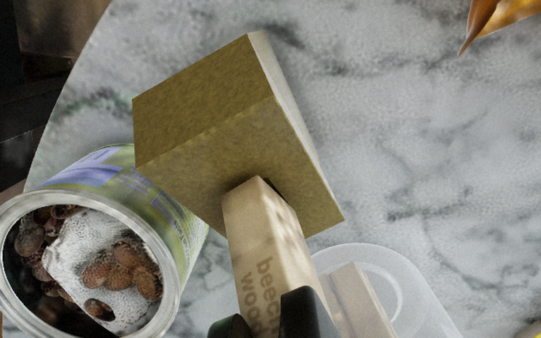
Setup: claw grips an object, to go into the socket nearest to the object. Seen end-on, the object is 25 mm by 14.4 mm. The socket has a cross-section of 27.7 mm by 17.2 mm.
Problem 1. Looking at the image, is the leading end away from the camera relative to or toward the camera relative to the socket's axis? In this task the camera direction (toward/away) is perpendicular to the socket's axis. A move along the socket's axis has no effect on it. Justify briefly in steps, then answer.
Leading end at x=259, y=203, socket at x=260, y=207
Gap along the axis ≈ 3.0 mm
Pushed straight in, it lands at x=257, y=196
Its miss has a component of 11.7 px toward the camera
Scale that way ≈ 1.67 px/mm
Offset = 11.7 / 1.67 = 7.0 mm
So: toward

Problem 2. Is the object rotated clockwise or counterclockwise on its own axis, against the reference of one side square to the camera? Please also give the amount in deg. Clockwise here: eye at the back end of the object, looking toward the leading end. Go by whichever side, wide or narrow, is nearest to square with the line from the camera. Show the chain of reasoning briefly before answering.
Across its leading end, its midline runs from x=241, y=213 to x=277, y=193
Square to the camera, that would run from x=238, y=209 to x=280, y=197
So it's rolled about 23° counterclockwise
So: counterclockwise, 23°

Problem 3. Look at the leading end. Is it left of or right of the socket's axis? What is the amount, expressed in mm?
left, 0.1 mm

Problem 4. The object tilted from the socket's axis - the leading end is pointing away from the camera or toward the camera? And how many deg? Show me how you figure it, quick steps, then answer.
If it were straight, the object would be seen about 56° from end-on
It's seen about 51° from end-on
Its back end leans 56 - 51 = 5° toward the camera, so its leading end points away from the camera
So: away, 5°

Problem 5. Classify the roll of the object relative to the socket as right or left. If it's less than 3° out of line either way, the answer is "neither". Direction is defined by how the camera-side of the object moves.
left

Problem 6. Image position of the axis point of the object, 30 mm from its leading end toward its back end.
x=281, y=286

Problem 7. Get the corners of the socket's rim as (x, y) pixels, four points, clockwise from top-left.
x=220, y=200, x=266, y=176, x=296, y=213, x=255, y=233

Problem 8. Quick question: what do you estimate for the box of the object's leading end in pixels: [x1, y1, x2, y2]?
[218, 173, 295, 229]

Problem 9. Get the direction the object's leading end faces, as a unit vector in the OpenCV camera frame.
[-0.22, -0.69, 0.69]

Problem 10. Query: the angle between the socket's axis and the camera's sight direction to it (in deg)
56°

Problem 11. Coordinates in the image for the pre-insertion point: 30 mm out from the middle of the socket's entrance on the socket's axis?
x=286, y=287

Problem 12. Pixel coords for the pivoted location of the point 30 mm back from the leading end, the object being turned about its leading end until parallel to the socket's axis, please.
x=286, y=289
